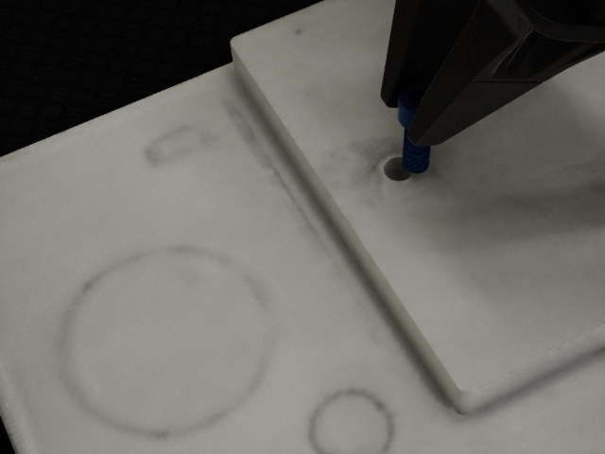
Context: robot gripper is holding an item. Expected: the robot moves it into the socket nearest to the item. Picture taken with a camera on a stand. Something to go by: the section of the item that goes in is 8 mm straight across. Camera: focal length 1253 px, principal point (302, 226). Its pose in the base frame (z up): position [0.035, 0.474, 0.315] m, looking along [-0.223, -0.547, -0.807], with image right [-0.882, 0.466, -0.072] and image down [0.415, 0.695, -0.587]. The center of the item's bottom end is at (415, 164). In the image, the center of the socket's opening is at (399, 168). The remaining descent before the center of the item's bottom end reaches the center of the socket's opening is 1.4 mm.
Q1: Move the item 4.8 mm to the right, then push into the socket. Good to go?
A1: No. That move goes the wrong way. Swing the item's tail end 3° to the left and 3° toward the viewer, pivoting on its leading end. Shift the item 4.8 mm to the left. Then slide it straight in.
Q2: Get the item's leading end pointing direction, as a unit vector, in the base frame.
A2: [0.08, 0.02, -1.00]
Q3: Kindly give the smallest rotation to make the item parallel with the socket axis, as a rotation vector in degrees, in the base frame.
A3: [-1, 5, 0]
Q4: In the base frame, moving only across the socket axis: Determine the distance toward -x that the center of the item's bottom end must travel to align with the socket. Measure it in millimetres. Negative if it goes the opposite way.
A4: -4.4
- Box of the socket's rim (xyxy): [384, 157, 413, 180]
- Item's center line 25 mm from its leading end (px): (420, 105)
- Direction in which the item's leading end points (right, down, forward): [0.01, 0.63, 0.77]
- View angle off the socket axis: 39°
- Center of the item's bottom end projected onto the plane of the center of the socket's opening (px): (415, 167)
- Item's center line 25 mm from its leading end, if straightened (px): (415, 108)
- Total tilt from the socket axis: 5°
